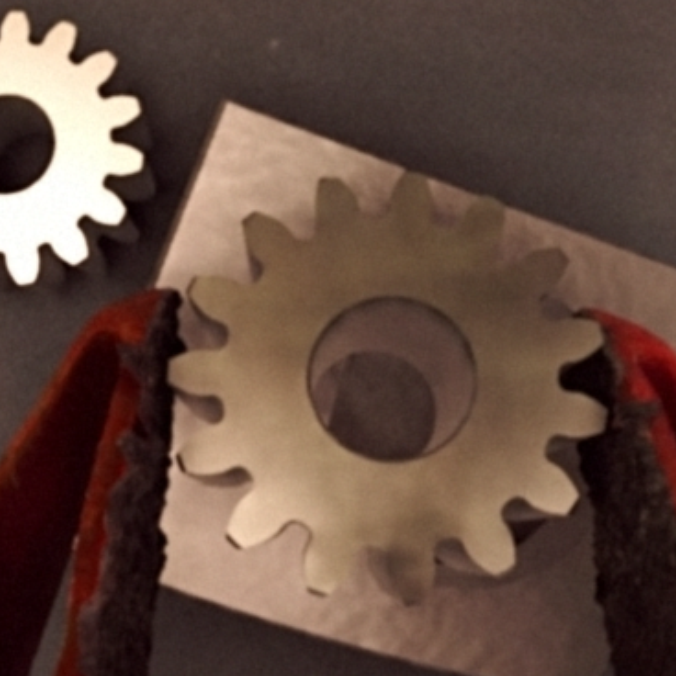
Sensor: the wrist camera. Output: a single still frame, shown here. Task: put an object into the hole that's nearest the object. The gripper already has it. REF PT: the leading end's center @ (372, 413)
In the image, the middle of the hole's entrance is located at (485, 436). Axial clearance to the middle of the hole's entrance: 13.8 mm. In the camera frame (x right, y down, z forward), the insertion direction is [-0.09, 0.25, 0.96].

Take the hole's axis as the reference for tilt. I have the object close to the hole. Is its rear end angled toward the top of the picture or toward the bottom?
Top
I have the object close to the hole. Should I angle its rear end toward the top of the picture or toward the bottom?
Bottom
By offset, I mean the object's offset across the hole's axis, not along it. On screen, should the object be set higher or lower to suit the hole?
lower
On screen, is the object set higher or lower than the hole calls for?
higher
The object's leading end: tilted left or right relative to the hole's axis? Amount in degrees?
right, 5.0°
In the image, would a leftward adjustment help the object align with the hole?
No
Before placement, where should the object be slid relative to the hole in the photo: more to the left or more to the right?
It should be slid more to the right.
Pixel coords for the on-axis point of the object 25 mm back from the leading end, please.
(392, 379)
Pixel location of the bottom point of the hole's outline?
(484, 589)
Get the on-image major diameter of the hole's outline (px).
312 px
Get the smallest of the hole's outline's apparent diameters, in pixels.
295 px
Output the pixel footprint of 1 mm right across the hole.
7.0
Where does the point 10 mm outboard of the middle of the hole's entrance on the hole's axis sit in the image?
(507, 443)
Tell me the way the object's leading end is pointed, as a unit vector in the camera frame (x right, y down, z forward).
[-0.01, 0.44, 0.90]
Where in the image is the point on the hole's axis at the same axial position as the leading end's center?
(517, 446)
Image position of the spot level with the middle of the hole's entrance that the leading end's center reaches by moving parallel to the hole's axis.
(354, 406)
